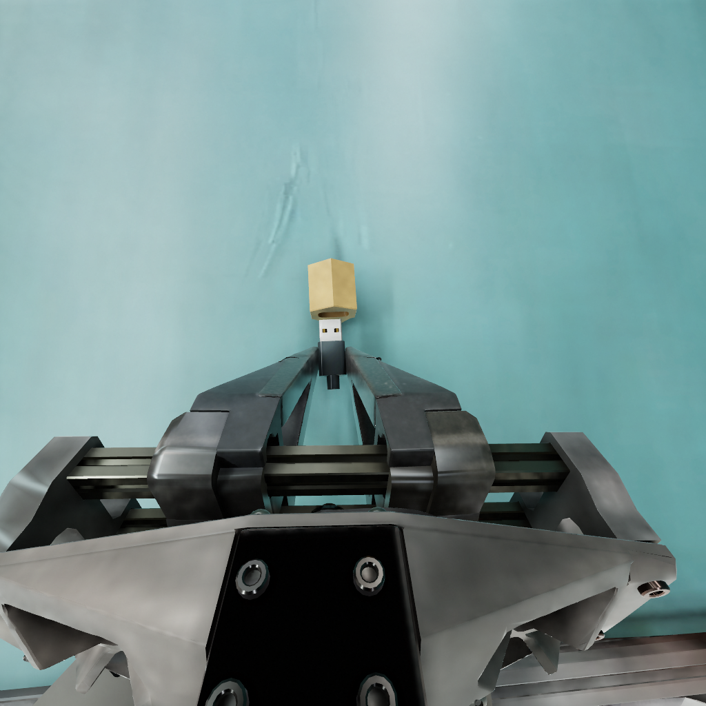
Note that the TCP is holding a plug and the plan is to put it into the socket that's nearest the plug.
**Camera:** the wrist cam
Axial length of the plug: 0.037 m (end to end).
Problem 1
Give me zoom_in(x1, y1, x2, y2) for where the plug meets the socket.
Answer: zoom_in(260, 290, 400, 430)
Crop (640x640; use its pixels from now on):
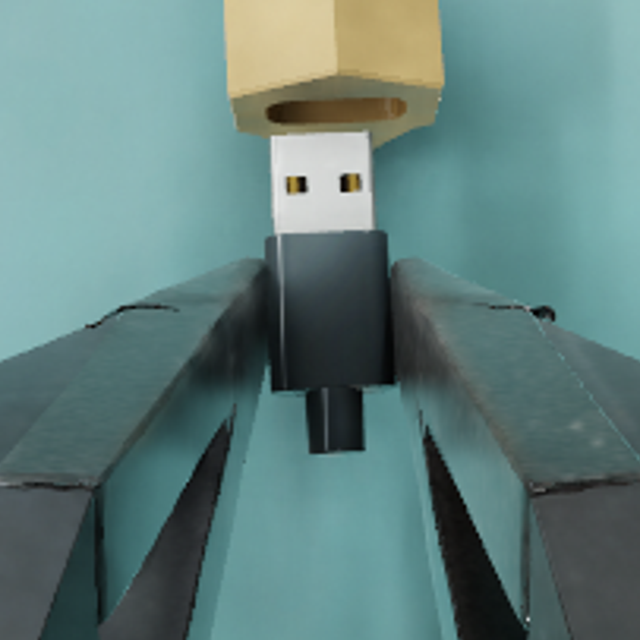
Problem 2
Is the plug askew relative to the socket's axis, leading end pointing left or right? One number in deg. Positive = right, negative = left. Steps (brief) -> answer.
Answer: Leading end at (321, 139)
30 mm back along its center line: (333, 393)
If it were straight, that would be at (334, 393)
The difference has a component of 0.9 px left
At about 8.81 px/mm, that's 0.9 / 8.81 = 0.1 mm
Its back end leans asin(0.1 / 30) = 0° that way
Answer: 0
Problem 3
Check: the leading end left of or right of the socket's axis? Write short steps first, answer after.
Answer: Leading end at (321, 139), socket at (336, 111)
Gap along the axis ≈ 5.0 mm
Pushed straight in, it lands at (318, 98)
Its miss has a component of 17.0 px left
Scale that way ≈ 8.34 px/mm
Offset = 17.0 / 8.34 = 2.0 mm
Answer: left
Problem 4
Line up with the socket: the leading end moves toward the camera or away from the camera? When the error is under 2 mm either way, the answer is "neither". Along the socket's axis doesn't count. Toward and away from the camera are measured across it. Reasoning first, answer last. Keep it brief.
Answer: Leading end at (321, 139), socket at (336, 111)
Gap along the axis ≈ 5.0 mm
Pushed straight in, it lands at (318, 98)
Its miss has a component of 13.8 px toward the camera
Scale that way ≈ 2.51 px/mm
Offset = 13.8 / 2.51 = 5.5 mm
Answer: away
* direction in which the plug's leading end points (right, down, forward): [-0.06, -0.98, 0.19]
